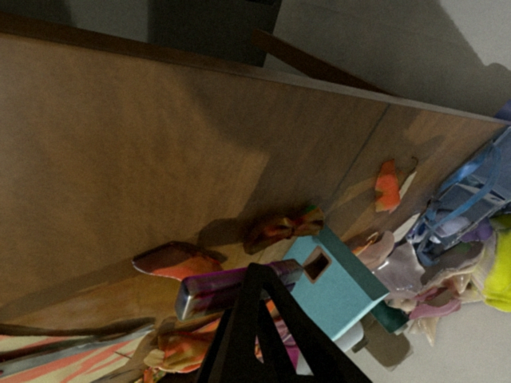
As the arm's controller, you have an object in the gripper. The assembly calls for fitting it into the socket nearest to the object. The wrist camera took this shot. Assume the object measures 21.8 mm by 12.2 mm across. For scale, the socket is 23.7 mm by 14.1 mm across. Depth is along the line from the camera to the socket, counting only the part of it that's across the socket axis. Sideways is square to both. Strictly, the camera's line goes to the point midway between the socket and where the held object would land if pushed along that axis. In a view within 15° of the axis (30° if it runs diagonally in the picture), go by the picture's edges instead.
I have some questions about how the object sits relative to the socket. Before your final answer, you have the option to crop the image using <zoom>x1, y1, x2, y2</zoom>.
<zoom>180, 180, 380, 380</zoom>
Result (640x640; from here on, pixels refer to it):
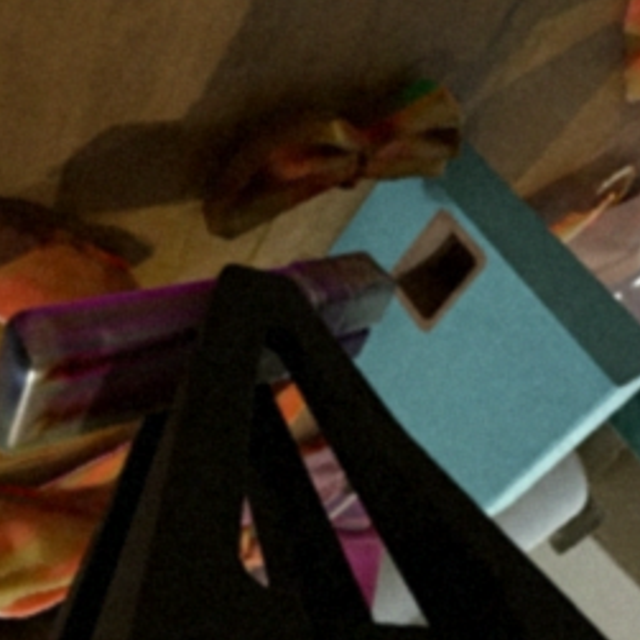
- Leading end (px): (366, 302)
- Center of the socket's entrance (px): (433, 270)
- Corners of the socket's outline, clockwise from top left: (441, 216), (479, 262), (426, 324), (392, 278)
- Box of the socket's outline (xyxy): [392, 216, 479, 324]
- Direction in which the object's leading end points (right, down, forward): [0.78, 0.06, 0.62]
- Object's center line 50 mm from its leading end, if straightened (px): (181, 355)
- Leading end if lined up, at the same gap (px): (353, 292)
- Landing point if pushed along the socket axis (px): (446, 280)
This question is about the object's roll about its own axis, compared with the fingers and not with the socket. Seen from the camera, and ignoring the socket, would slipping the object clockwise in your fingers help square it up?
Yes
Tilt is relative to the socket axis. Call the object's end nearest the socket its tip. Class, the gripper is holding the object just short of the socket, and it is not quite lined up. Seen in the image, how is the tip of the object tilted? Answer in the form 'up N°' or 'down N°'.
down 2°
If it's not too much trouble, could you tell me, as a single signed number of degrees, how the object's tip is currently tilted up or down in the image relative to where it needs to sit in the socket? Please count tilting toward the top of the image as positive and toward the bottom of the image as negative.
-2°
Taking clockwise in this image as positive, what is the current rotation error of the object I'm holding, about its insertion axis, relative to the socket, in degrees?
-11°
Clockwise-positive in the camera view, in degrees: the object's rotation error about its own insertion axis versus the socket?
-11°
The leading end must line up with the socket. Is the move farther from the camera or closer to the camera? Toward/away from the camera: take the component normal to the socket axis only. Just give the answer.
Farther
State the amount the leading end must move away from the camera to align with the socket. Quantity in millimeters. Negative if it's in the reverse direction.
2.7
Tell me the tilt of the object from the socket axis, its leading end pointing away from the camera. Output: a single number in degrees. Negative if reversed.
-1
